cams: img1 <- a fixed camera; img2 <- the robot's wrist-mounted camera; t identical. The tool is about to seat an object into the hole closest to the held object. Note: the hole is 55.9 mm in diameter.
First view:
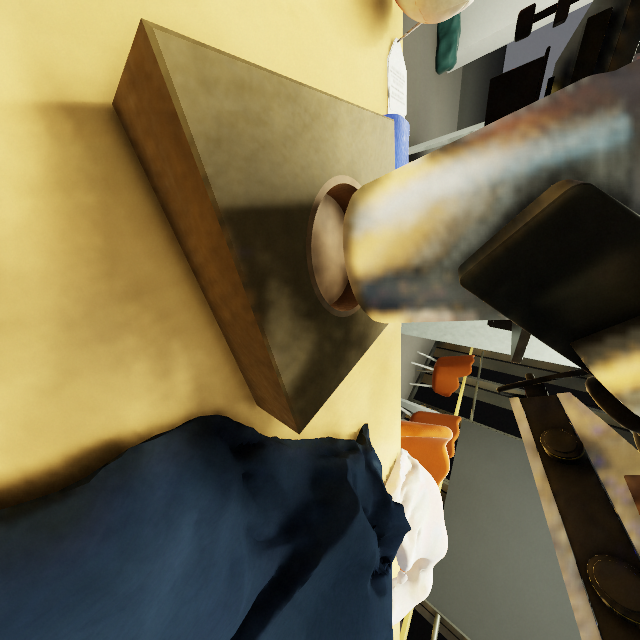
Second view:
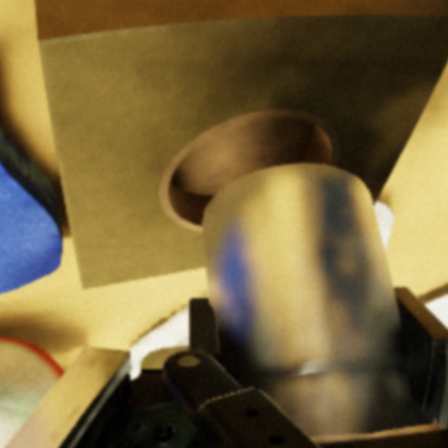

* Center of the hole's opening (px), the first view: [350, 252]
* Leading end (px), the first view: [368, 261]
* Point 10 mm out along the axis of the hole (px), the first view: [370, 251]
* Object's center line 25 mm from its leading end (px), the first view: [435, 245]
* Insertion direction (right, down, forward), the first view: [-0.78, -0.15, 0.61]
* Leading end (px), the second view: [285, 200]
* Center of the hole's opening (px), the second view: [252, 178]
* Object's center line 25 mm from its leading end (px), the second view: [297, 275]
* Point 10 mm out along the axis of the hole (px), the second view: [261, 202]
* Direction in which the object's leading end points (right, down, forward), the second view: [-0.08, -0.92, 0.38]
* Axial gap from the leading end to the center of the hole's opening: 12 mm
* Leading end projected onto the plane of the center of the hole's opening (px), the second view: [272, 170]
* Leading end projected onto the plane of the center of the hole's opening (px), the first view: [343, 261]
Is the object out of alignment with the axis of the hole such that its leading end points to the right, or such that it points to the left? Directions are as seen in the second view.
Right
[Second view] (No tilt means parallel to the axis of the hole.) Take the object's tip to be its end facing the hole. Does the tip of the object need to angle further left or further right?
Further left
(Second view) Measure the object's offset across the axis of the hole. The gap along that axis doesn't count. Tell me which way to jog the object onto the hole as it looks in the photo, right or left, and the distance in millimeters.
Left, 7 millimeters
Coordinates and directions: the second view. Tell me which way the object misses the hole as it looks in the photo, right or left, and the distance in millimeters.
Right, 7 millimeters
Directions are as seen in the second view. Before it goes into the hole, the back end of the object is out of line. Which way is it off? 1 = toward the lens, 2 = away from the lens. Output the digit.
2
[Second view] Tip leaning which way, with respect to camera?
Toward the camera.
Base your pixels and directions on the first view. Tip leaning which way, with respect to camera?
Toward the camera.
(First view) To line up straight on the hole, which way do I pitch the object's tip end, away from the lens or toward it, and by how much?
Away from the lens, 6°
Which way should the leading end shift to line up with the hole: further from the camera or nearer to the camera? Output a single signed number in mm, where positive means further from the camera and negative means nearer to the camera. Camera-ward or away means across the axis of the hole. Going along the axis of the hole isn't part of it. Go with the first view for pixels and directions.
6
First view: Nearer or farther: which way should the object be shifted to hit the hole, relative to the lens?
Farther
